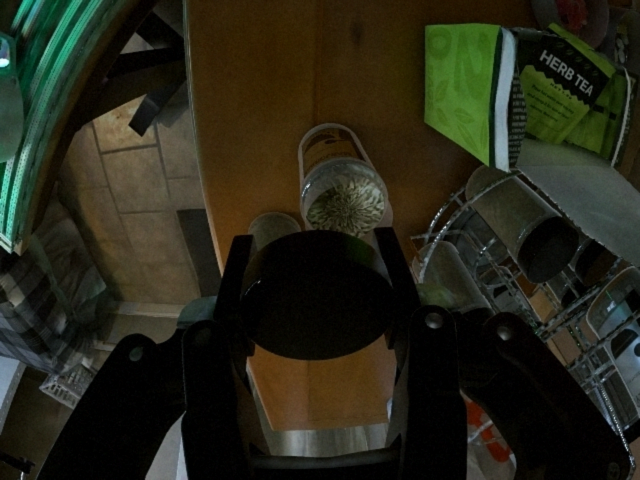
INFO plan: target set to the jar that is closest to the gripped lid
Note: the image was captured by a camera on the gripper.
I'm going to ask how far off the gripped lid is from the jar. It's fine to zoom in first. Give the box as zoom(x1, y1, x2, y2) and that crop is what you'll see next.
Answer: zoom(130, 120, 450, 440)
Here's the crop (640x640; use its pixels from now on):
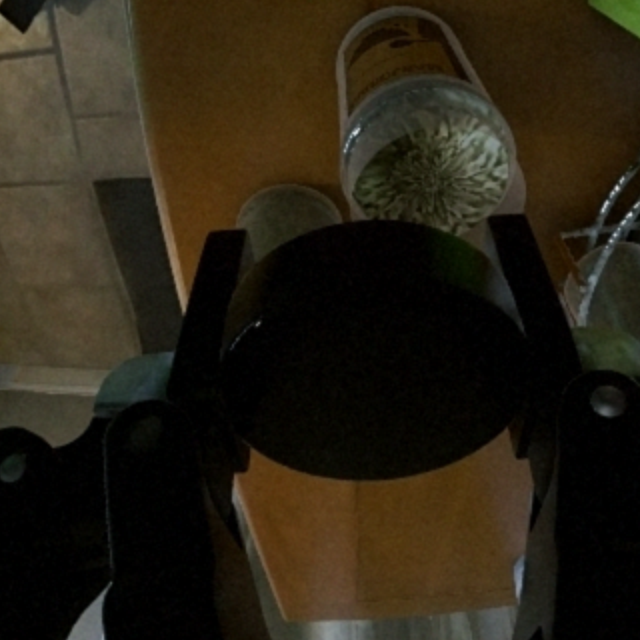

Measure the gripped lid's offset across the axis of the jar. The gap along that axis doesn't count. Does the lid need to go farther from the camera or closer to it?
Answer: Farther from the camera, by 10.5 mm.

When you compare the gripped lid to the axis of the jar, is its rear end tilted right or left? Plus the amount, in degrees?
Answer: 0°
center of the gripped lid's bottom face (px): (371, 338)
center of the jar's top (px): (432, 180)
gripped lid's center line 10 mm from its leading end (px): (376, 389)
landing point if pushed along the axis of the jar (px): (355, 155)
